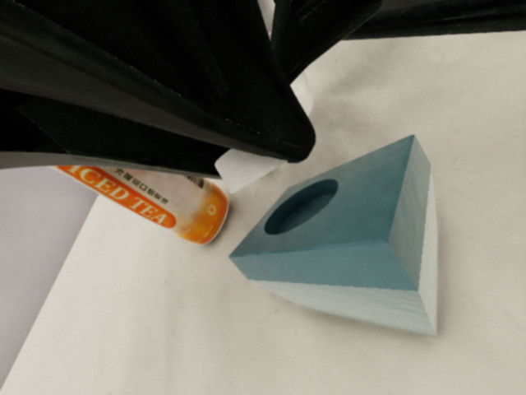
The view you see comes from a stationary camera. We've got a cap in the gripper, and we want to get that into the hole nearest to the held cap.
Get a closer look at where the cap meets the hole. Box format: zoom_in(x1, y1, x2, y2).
zoom_in(200, 110, 390, 300)
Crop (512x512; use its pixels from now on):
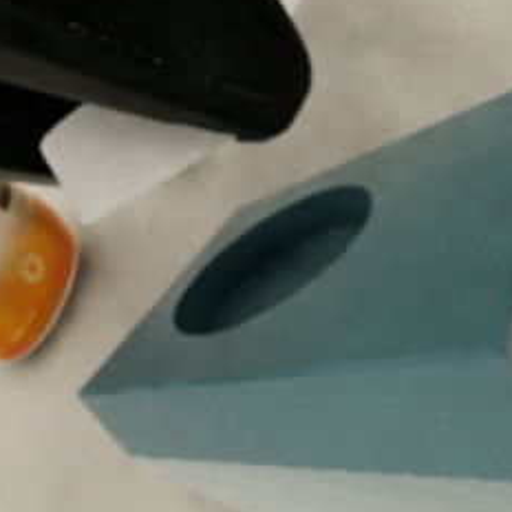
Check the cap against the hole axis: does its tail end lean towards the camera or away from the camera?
away
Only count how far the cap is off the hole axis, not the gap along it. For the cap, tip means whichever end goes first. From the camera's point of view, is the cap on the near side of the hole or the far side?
The near side.
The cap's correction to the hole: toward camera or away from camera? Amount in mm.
Away from camera, 2.3 mm.
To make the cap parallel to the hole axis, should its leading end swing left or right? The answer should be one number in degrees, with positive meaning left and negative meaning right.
-5
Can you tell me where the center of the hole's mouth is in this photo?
(266, 255)
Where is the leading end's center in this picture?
(176, 168)
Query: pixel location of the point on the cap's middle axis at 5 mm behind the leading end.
(158, 137)
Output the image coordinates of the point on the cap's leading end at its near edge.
(178, 173)
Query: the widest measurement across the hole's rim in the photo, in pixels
236
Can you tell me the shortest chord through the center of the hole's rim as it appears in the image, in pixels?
78
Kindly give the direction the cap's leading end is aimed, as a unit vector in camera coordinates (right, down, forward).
[0.51, 0.85, 0.14]
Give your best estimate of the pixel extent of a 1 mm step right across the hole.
6.7
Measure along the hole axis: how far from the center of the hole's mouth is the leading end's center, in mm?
19.0 mm
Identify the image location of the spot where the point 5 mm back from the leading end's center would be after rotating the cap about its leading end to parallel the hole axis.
(155, 139)
